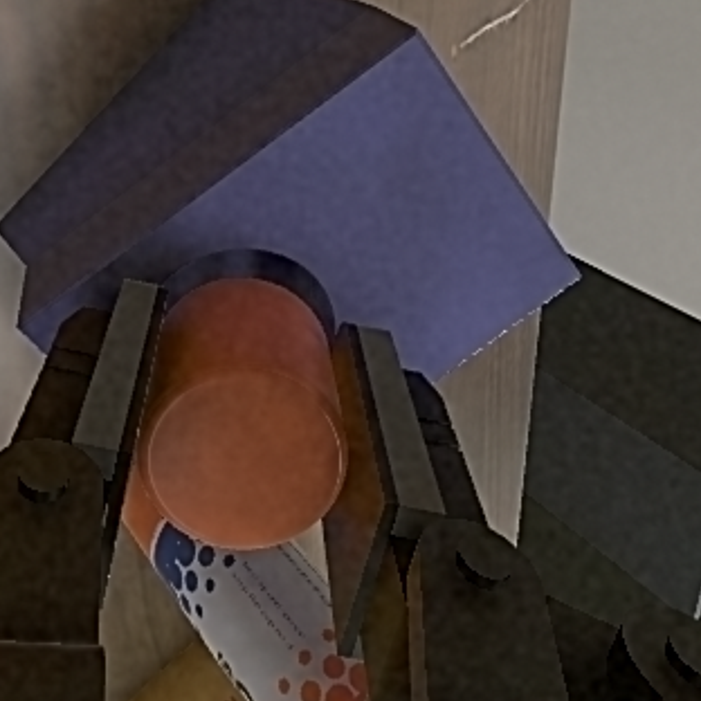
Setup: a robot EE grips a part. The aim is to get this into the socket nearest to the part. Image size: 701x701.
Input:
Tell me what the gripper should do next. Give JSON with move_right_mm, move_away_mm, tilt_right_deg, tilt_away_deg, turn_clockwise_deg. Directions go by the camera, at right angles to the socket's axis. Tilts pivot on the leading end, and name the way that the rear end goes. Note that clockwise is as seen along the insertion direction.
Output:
{"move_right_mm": 0.3, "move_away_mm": -0.3, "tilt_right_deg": 9, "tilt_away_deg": 6, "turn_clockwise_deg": 0}

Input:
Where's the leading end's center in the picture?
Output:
(240, 358)

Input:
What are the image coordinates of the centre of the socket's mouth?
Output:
(237, 341)

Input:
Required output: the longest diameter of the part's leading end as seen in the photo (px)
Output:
175 px

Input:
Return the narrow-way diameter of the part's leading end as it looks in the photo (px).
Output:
158 px

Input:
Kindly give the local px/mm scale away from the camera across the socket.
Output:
5.4

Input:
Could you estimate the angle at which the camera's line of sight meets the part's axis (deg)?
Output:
31 degrees

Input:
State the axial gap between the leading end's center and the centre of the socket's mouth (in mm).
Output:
4 mm

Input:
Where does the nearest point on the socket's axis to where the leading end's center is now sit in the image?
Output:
(241, 356)

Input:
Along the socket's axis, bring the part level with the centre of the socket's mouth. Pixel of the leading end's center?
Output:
(236, 343)
